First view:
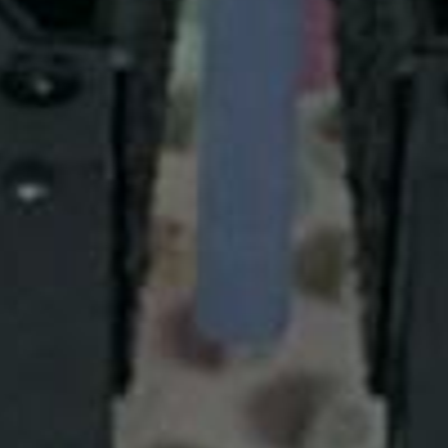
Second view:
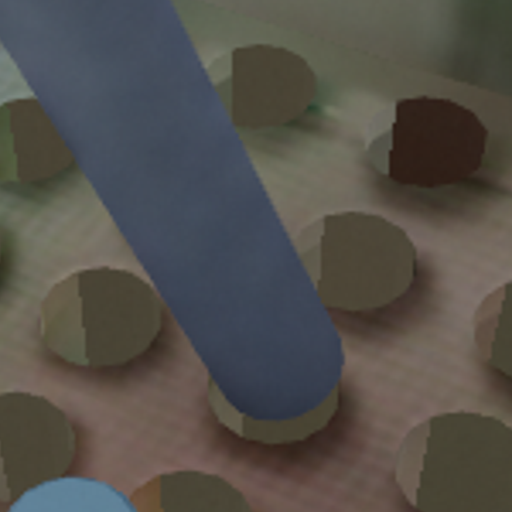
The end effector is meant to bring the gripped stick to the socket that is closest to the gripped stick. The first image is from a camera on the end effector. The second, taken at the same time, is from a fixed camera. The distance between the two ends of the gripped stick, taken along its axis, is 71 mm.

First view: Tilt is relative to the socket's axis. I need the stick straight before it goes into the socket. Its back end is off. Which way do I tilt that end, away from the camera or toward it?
Toward the camera.
